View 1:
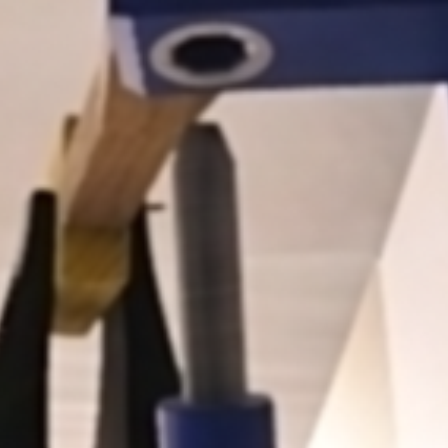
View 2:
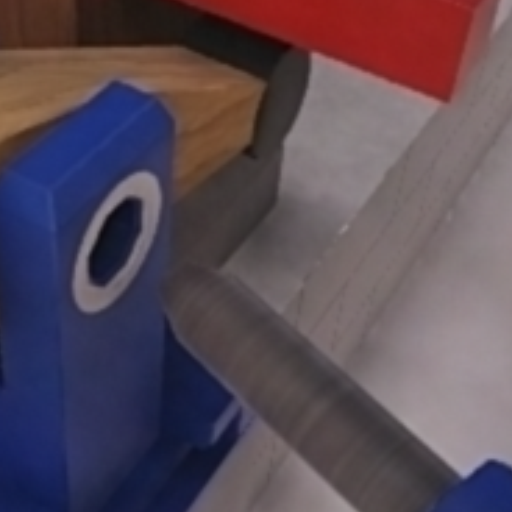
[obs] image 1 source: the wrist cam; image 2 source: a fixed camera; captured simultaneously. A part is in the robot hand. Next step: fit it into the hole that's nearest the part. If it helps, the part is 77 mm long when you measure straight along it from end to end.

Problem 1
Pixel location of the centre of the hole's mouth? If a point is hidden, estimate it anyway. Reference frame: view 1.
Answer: (210, 55)

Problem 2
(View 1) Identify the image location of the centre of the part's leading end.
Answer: (201, 123)

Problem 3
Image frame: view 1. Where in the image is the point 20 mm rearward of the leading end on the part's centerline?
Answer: (210, 285)

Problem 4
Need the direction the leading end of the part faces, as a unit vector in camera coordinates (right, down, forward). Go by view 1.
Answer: [-0.05, -1.00, 0.00]

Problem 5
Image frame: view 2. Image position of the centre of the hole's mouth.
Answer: (118, 242)

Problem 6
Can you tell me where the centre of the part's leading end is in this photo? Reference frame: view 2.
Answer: (175, 278)

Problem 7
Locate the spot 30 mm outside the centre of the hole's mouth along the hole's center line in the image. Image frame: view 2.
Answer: (392, 374)

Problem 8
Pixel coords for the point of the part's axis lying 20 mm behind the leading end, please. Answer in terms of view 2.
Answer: (321, 413)

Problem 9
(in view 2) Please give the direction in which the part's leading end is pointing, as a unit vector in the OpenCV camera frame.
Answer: [-0.68, -0.59, 0.44]

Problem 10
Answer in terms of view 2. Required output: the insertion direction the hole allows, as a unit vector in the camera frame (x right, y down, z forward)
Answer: [-0.88, -0.42, 0.23]

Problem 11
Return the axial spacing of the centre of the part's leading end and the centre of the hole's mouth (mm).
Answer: 8

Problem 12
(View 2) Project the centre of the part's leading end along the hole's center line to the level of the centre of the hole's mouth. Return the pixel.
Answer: (103, 244)

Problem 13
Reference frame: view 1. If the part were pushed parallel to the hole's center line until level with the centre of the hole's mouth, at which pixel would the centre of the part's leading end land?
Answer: (197, 66)

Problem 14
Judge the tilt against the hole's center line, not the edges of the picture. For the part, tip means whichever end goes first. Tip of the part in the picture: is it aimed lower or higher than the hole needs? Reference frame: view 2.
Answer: higher

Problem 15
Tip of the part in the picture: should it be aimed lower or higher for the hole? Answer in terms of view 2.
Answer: lower

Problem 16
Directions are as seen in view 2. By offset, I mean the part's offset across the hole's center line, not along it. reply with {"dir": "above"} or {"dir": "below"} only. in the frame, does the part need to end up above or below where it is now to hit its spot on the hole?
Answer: {"dir": "above"}

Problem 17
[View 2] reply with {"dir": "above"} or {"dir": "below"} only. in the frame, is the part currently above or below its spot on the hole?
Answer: {"dir": "below"}

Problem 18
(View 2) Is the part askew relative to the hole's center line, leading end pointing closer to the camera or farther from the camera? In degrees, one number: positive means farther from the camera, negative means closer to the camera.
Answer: +13

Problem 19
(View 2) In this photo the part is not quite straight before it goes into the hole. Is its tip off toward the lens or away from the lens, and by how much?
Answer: Away from the lens, 13°

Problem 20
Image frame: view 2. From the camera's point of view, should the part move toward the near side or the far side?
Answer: Toward the far side.

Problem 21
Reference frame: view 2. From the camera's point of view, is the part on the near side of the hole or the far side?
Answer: The near side.

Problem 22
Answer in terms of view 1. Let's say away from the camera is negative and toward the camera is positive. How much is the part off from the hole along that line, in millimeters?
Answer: -3 mm

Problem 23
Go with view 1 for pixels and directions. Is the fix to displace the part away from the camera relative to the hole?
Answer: No
